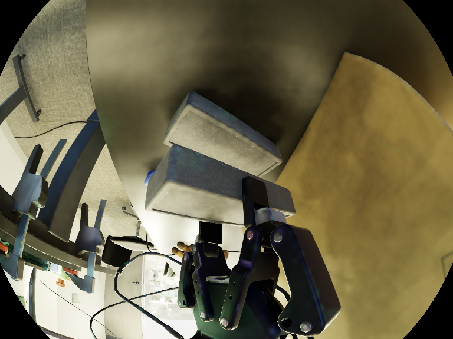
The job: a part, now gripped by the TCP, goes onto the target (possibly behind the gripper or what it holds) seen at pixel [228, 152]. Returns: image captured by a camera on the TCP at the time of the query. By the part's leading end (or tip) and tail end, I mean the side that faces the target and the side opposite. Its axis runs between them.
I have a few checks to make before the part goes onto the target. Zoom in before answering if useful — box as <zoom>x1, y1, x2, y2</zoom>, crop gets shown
<zoom>90, 70, 330, 310</zoom>
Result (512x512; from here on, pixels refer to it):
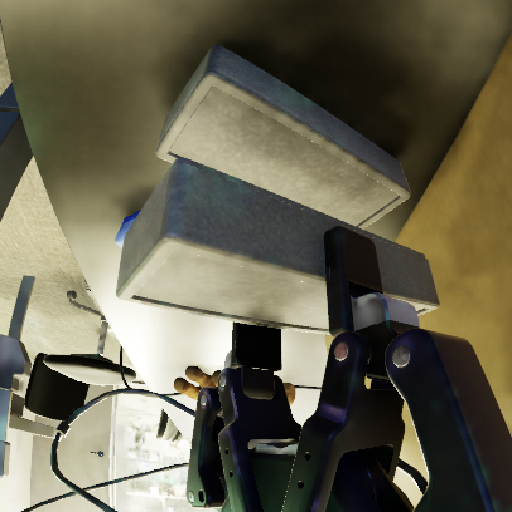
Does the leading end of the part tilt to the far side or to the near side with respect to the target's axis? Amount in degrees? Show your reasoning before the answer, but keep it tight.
Leading end at (295, 245)
20 mm back along its center line: (299, 290)
If it were straight, that would be at (299, 288)
The difference has a component of 1.8 px to the far side
At about 1.12 px/mm, that's 1.8 / 1.12 = 1.6 mm
Its tail end leans asin(1.6 / 20) = 5° that way, so its leading end points to the near side
Answer: near side, 5°
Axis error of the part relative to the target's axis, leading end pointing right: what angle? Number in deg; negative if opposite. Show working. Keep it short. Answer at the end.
Leading end at (295, 245)
20 mm back along its center line: (299, 290)
If it were straight, that would be at (299, 288)
The difference has a component of 0.2 px right
At about 2.6 px/mm, that's 0.2 / 2.6 = 0.1 mm
Its tail end leans asin(0.1 / 20) = 0° that way
Answer: 0
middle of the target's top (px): (295, 175)
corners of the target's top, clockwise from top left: (208, 68), (415, 195), (348, 241), (151, 155)
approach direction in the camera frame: [-0.07, -0.78, 0.62]
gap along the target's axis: 39.9 mm
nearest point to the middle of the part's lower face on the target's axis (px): (303, 244)
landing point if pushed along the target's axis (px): (288, 176)
